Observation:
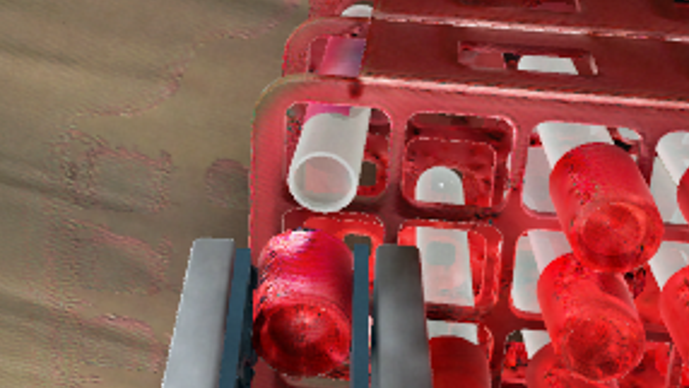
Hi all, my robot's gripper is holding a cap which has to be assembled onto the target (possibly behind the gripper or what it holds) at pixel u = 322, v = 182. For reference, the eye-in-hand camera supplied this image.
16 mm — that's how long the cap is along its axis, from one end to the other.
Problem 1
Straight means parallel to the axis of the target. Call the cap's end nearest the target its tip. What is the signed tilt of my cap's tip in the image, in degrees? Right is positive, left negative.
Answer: -6°
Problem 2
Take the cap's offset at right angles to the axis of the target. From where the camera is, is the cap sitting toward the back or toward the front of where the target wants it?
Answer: back
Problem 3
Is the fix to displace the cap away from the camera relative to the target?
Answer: No
